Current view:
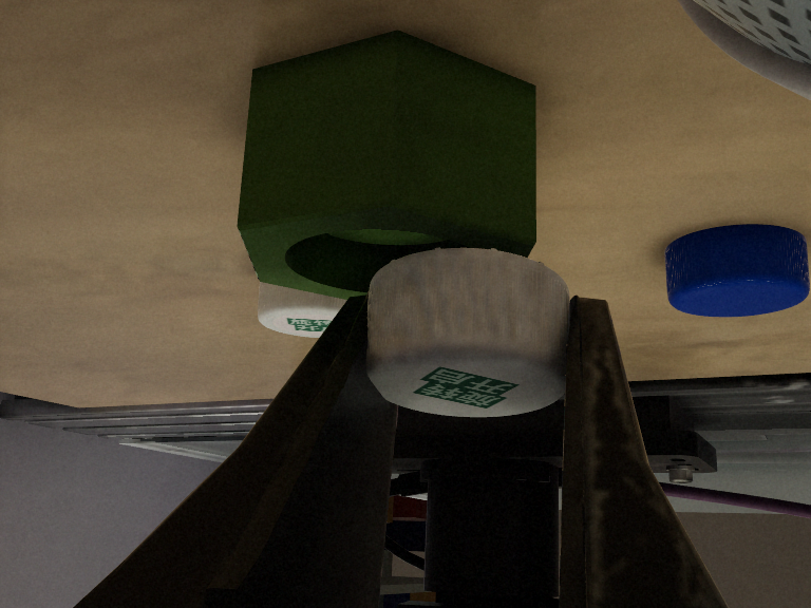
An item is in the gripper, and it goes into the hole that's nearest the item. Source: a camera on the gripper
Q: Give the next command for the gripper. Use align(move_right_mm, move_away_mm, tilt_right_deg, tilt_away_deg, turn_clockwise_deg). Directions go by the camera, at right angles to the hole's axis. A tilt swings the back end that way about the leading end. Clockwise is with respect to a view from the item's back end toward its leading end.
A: align(-13.0, 3.3, 2, 9, 0)
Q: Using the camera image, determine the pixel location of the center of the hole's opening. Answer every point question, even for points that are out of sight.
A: (385, 265)
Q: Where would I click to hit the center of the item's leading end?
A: (468, 293)
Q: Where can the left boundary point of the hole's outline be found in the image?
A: (285, 262)
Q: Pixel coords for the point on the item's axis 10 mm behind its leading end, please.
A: (466, 354)
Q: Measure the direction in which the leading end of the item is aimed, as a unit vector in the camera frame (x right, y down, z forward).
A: [0.07, -0.91, 0.42]
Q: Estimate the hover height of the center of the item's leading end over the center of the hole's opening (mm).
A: 5.2
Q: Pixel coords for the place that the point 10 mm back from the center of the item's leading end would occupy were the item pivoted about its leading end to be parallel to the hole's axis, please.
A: (467, 358)
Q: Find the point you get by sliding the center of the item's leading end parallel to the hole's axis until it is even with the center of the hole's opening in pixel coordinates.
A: (469, 261)
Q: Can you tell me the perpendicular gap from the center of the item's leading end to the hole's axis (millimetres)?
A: 13.4
